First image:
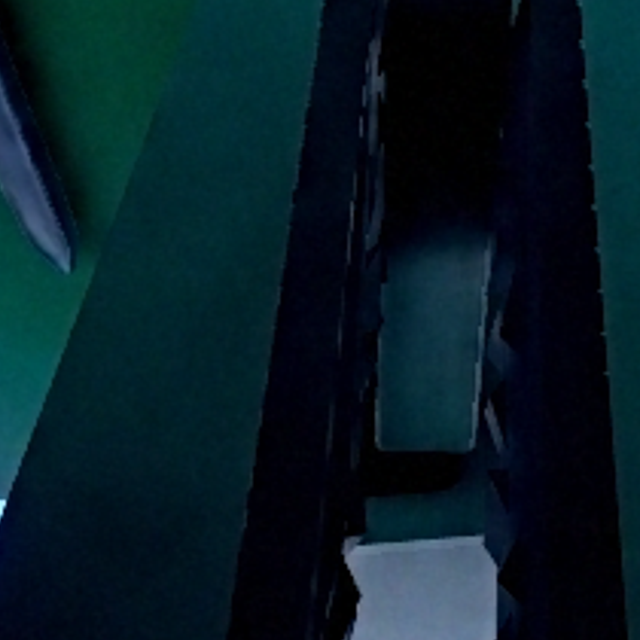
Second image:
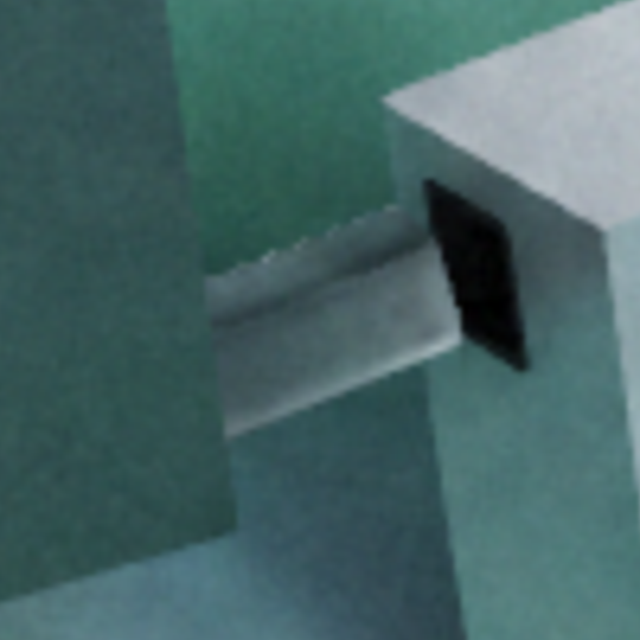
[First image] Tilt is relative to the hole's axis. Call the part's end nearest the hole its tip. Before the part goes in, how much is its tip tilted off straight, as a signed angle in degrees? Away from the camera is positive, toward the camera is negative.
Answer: -3°
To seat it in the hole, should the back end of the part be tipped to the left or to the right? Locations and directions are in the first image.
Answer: left
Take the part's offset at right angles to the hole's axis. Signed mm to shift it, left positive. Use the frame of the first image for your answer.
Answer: 1.8 mm
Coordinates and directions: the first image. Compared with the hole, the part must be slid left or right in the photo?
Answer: Left
